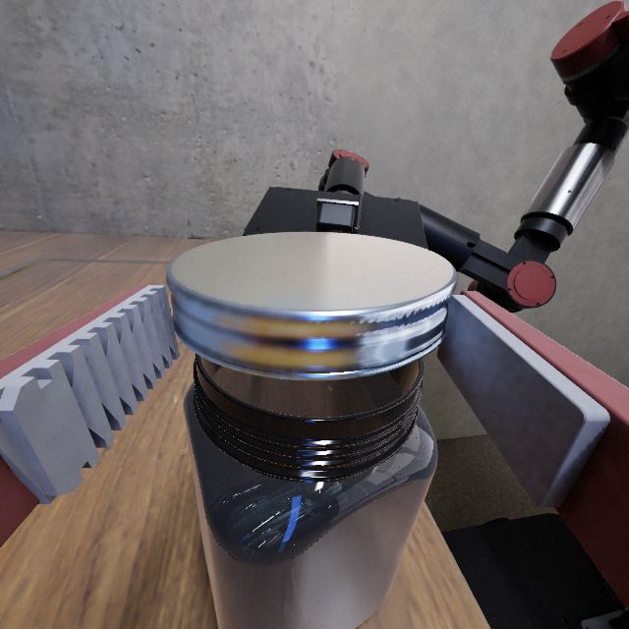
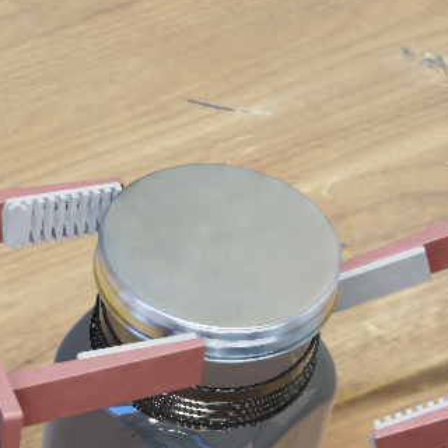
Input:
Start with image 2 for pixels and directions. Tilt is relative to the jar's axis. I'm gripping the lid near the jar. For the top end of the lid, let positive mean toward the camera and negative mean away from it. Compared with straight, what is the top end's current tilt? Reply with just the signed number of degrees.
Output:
-3

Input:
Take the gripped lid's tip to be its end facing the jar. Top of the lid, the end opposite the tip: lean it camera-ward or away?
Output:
Camera-ward

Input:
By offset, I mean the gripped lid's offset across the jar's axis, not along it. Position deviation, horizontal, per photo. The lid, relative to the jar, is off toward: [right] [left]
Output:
Left

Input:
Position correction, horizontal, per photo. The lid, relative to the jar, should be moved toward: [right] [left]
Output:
Right

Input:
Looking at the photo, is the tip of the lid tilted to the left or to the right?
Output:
To the right.

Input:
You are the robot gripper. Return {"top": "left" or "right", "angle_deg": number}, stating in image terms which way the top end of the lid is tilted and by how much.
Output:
{"top": "left", "angle_deg": 2}

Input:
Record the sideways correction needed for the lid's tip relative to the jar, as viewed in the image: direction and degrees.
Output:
Left, 2°
